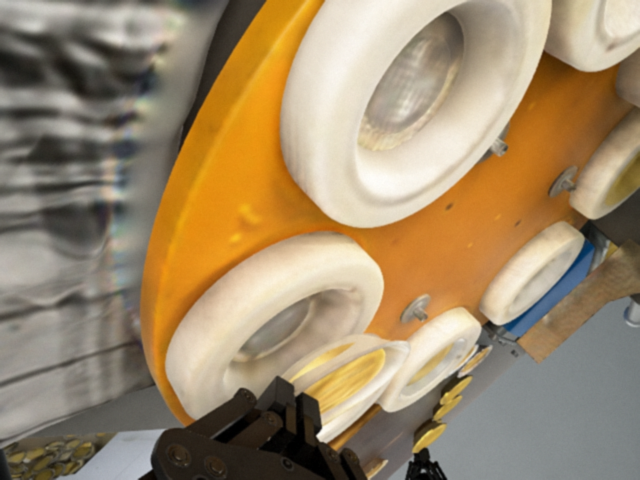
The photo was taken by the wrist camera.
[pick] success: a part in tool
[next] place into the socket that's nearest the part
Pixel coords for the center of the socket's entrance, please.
[294, 347]
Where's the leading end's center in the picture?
[320, 366]
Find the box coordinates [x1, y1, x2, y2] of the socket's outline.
[223, 289, 357, 400]
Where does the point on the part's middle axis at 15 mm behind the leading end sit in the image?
[338, 396]
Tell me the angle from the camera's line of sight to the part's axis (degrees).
73°
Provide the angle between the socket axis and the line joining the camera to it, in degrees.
67°
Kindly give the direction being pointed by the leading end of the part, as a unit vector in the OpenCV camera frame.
[-0.49, -0.73, 0.48]
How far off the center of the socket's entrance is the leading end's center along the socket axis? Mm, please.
12.6 mm
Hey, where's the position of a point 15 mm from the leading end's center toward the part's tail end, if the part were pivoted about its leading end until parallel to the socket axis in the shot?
[341, 393]
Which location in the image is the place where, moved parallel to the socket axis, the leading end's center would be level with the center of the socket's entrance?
[304, 344]
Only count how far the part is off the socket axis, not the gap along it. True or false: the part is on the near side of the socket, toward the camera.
False
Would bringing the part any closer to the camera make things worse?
No
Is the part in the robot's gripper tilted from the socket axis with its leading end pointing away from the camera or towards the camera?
towards
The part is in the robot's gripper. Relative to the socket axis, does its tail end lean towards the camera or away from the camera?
away
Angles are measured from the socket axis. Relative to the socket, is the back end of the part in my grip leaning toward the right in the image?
No
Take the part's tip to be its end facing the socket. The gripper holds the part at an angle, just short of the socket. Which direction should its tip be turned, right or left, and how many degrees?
Left, 6 degrees
